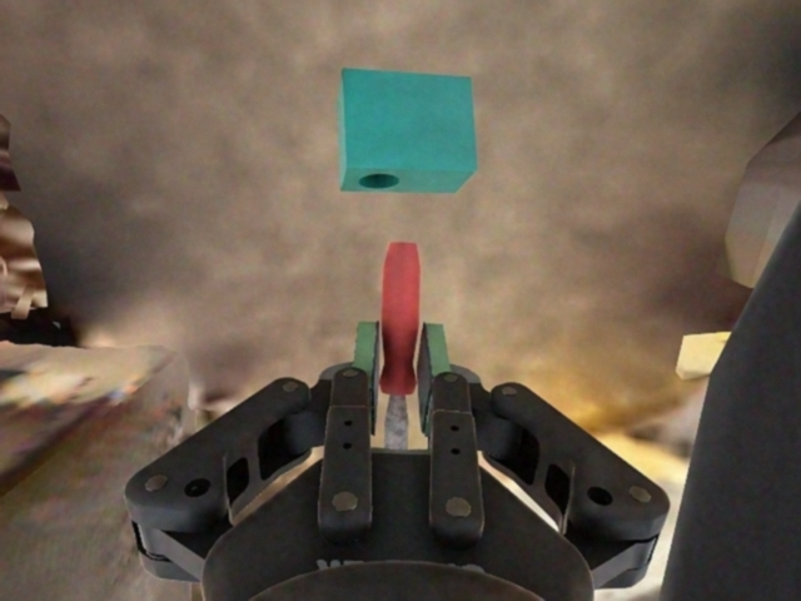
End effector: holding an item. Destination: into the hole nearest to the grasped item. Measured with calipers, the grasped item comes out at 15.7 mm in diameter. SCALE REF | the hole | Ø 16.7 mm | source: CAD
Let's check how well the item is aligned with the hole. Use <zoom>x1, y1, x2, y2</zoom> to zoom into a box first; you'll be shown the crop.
<zoom>270, 130, 540, 400</zoom>
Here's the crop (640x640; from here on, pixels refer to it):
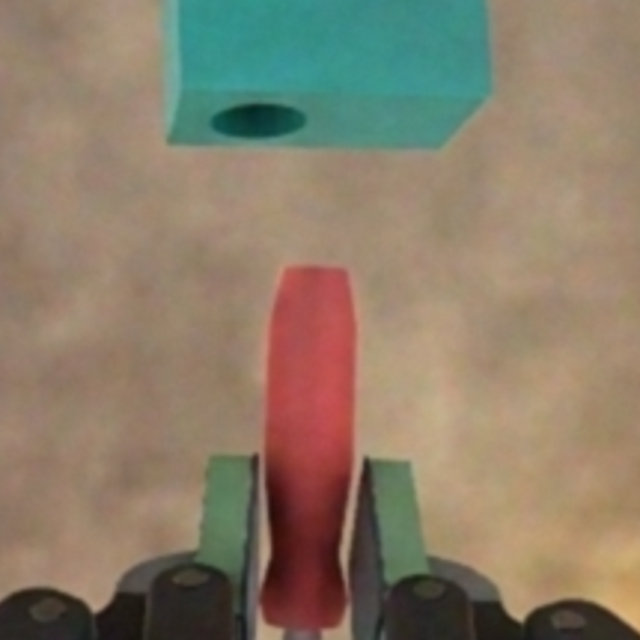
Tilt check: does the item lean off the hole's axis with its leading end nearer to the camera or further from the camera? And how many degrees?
nearer, 7 degrees
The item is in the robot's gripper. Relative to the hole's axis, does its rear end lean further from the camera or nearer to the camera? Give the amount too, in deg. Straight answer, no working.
further, 7 degrees
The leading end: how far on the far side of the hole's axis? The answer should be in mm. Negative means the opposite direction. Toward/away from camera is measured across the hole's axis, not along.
+6.3
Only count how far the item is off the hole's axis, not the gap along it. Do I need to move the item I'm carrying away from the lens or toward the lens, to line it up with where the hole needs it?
I need to move it toward the lens.
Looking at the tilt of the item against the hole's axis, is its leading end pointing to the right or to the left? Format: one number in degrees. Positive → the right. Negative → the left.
+5
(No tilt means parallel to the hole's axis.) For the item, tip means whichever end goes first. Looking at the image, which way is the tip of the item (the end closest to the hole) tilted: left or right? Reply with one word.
right
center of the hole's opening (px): (258, 121)
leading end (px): (314, 269)
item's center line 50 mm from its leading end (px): (305, 553)
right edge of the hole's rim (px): (307, 119)
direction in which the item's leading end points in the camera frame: [0.03, -1.00, -0.01]
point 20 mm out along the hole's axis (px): (264, 235)
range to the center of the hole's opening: 20.7 cm
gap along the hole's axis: 25.0 mm
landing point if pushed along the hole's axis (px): (307, 132)
